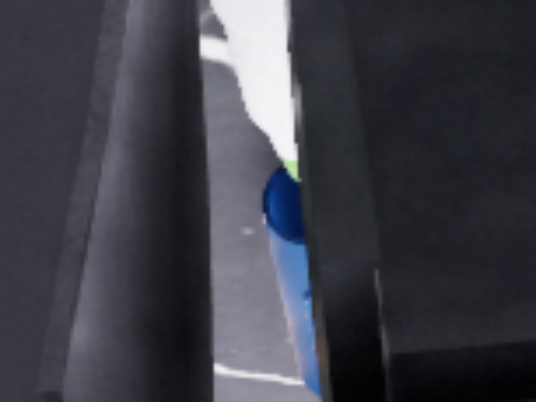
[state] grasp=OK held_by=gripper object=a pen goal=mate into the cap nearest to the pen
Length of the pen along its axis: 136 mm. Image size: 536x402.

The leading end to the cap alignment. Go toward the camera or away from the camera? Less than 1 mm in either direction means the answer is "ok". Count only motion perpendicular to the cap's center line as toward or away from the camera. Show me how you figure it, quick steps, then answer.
Leading end at [302, 177], cap at [313, 198]
Gap along the axis ≈ 9.7 mm
Pushed straight in, it lands at [312, 221]
Its miss has a component of 21.8 px toward the camera
Scale that way ≈ 8.7 px/mm
Offset = 21.8 / 8.7 = 2.5 mm
=> away

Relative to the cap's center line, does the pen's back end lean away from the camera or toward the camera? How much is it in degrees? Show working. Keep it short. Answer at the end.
Leading end at [302, 177]
30 mm back along its center line: [272, 29]
If it were straight, that would be at [266, 22]
The difference has a component of 7.7 px toward the camera
At about 9.37 px/mm, that's 7.7 / 9.37 = 0.8 mm
Its back end leans asin(0.8 / 30) = 2° that way, so its leading end points away from the camera
=> toward, 2°

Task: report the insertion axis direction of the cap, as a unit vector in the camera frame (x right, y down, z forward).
[0.09, 0.62, 0.78]

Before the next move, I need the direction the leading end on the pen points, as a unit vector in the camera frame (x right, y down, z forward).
[0.08, 0.61, 0.79]

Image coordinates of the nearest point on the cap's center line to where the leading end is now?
[303, 153]

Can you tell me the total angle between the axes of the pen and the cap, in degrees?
2°
